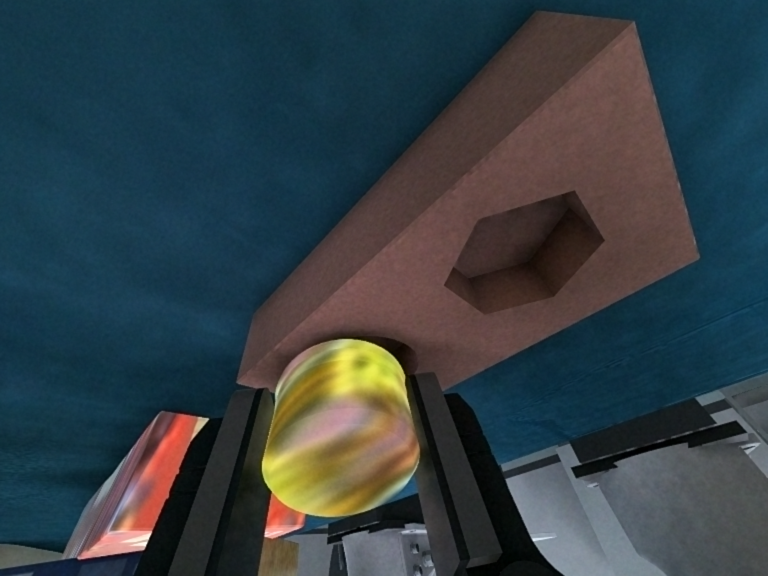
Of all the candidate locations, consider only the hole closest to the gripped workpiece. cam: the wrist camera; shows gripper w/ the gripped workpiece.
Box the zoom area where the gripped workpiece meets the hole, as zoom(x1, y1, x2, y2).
zoom(160, 276, 460, 576)
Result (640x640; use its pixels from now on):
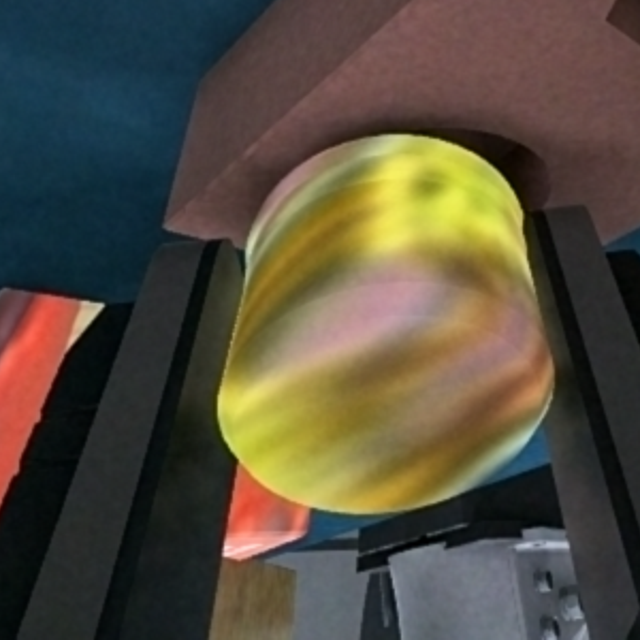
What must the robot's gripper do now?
Swing the gripped workpiece's back end 20° away from the camera, pivoting on its leading end. Move the gripped workpiece 0.54 cm right and 0.59 cm away from the camera. Then guide it straight in.
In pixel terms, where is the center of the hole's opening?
[427, 202]
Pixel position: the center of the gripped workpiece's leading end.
[388, 244]
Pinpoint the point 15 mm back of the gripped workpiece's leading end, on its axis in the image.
[388, 345]
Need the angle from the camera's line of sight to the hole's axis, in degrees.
61°
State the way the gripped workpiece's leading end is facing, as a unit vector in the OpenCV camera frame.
[-0.13, -0.41, 0.90]
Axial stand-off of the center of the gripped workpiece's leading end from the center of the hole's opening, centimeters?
0.89 cm
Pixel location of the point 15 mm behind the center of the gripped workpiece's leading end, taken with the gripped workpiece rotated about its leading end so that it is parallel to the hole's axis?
[390, 370]
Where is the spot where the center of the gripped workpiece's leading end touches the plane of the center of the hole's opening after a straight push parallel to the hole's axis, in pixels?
[388, 183]
